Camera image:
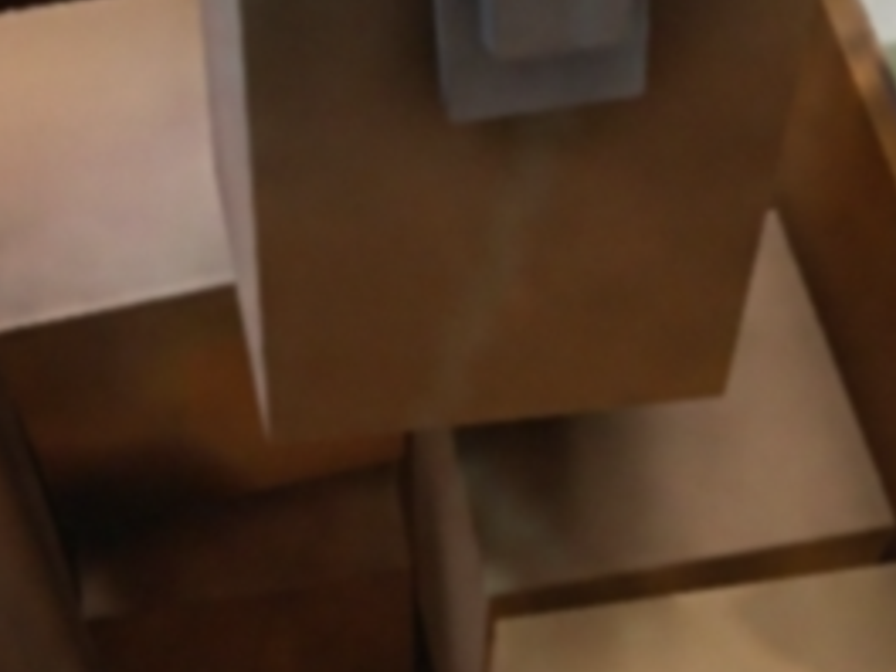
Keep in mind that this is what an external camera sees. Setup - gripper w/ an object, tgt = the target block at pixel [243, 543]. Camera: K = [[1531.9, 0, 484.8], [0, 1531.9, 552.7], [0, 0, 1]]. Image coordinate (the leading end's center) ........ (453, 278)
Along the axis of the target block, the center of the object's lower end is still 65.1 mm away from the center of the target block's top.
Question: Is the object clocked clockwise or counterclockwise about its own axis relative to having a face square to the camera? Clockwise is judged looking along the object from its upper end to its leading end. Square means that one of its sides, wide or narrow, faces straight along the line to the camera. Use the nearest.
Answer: Counterclockwise

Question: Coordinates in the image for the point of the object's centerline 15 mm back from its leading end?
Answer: (461, 179)

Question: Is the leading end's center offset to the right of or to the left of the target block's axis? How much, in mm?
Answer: Right, 34 mm

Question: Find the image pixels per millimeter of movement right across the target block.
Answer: 6.1

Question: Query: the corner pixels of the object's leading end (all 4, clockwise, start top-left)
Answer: (212, 169), (597, 147), (728, 403), (268, 447)

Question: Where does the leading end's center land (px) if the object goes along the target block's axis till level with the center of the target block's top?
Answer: (449, 524)

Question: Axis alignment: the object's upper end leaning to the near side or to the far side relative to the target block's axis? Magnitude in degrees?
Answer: Far side, 15°

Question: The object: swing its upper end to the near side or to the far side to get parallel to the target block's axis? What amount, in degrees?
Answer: Near side, 15°

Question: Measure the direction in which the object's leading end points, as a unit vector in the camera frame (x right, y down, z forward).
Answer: [-0.08, 0.69, 0.72]

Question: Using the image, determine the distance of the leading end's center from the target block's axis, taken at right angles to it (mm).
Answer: 34 mm
